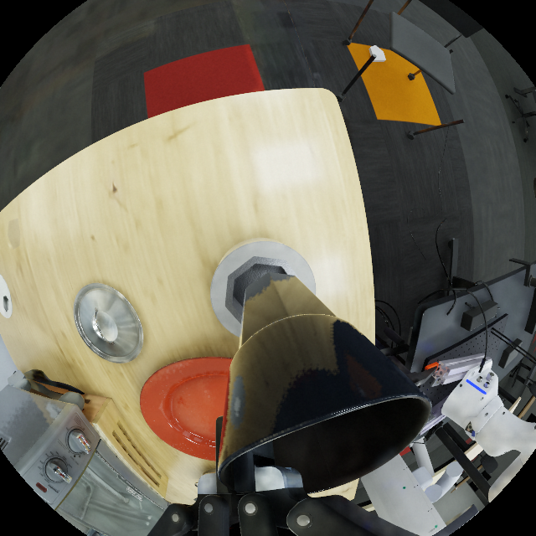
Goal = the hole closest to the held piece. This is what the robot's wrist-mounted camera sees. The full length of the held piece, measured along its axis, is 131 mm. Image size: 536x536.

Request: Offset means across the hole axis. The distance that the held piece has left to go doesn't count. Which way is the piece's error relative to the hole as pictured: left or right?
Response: Right

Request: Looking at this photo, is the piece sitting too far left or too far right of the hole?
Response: It's sitting too far right.

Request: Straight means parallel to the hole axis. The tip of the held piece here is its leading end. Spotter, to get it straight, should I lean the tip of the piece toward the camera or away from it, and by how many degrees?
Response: Away from the camera, 5°

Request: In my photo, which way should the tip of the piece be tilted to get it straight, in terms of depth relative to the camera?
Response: Away from the camera

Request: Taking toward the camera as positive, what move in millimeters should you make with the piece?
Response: -4 mm

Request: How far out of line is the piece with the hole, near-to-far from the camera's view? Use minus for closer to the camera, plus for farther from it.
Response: -4 mm

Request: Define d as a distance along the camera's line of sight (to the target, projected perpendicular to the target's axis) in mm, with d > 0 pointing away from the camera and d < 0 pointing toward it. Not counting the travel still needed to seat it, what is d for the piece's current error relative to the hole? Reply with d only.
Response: -4
